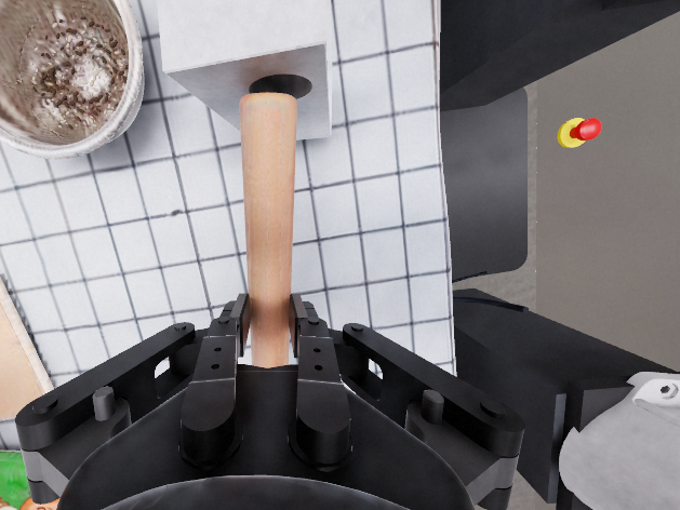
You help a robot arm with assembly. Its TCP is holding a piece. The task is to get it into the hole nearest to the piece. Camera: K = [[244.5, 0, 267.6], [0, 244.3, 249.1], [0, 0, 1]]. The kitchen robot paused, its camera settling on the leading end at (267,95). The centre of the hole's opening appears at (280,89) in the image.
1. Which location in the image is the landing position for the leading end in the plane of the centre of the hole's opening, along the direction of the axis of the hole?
(267,85)

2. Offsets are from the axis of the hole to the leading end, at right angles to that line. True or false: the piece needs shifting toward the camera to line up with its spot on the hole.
False

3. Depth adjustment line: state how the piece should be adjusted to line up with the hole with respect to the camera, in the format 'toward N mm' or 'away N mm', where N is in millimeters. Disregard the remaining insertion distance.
away 5 mm

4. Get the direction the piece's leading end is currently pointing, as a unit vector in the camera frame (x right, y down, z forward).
[-0.01, -0.92, -0.39]

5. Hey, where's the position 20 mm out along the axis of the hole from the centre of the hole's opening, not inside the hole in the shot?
(280,134)

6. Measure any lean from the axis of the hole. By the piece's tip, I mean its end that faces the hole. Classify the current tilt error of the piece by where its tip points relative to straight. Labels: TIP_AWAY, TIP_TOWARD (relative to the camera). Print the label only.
TIP_TOWARD

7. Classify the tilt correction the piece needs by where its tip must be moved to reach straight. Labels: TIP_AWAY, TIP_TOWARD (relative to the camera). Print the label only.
TIP_AWAY

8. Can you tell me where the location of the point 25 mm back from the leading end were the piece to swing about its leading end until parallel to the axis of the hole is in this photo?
(268,152)

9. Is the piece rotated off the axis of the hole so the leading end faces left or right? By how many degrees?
1° right

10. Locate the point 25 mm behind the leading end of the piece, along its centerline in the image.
(268,153)

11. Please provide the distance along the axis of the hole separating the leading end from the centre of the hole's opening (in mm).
5
